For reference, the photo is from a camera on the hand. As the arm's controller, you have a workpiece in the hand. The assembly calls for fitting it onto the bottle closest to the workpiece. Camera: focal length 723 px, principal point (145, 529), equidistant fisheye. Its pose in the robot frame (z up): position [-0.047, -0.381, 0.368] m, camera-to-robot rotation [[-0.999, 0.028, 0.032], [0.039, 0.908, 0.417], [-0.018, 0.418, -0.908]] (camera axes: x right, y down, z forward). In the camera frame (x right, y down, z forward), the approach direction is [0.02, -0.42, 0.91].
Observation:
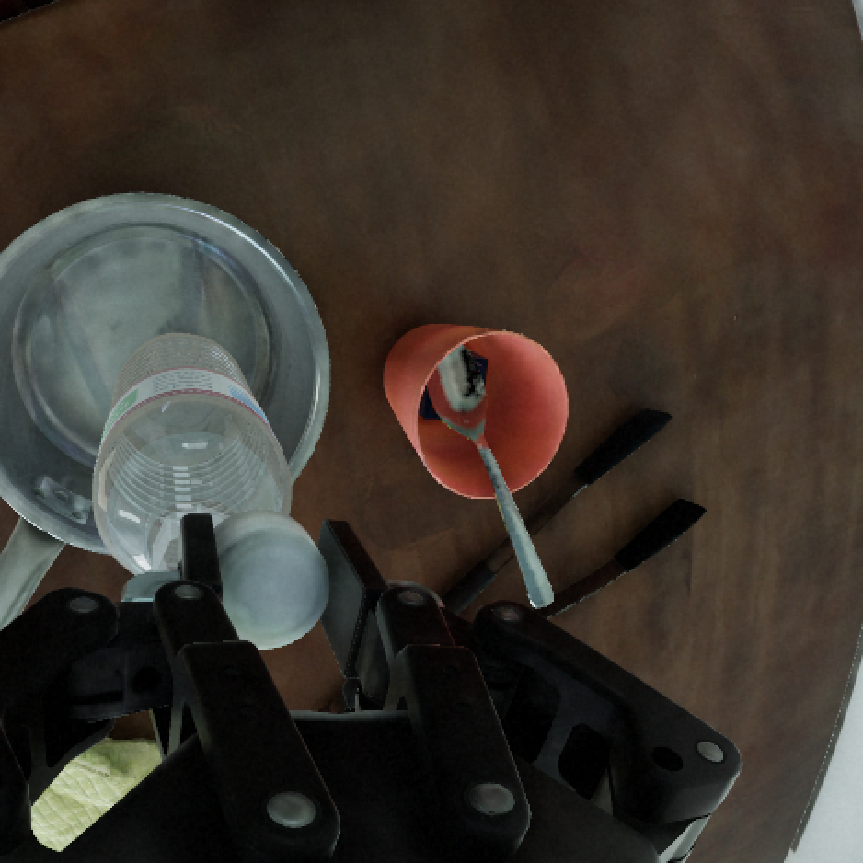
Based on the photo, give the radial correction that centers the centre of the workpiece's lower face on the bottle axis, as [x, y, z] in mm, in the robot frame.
[13.6, 4.6, 0.0]
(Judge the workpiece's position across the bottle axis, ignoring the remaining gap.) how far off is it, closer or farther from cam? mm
closer, 2.2 mm
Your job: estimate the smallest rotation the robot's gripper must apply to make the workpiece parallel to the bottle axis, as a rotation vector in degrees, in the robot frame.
[-7, 2, 0]
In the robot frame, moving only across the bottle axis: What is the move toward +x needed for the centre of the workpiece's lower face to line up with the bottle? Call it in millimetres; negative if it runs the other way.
13.6
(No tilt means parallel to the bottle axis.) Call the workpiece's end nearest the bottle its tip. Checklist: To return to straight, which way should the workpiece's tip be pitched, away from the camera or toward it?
The tip should be pitched 7° toward the camera.
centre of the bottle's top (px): (199, 567)
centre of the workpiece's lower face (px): (257, 567)
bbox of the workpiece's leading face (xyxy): [196, 508, 316, 622]
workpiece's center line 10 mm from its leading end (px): (263, 582)
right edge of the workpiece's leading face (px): (315, 555)
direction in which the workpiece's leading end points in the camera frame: [-0.01, -0.29, 0.96]
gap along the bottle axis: 9.4 mm
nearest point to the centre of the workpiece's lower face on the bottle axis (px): (201, 585)
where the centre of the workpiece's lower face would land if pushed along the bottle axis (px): (252, 550)
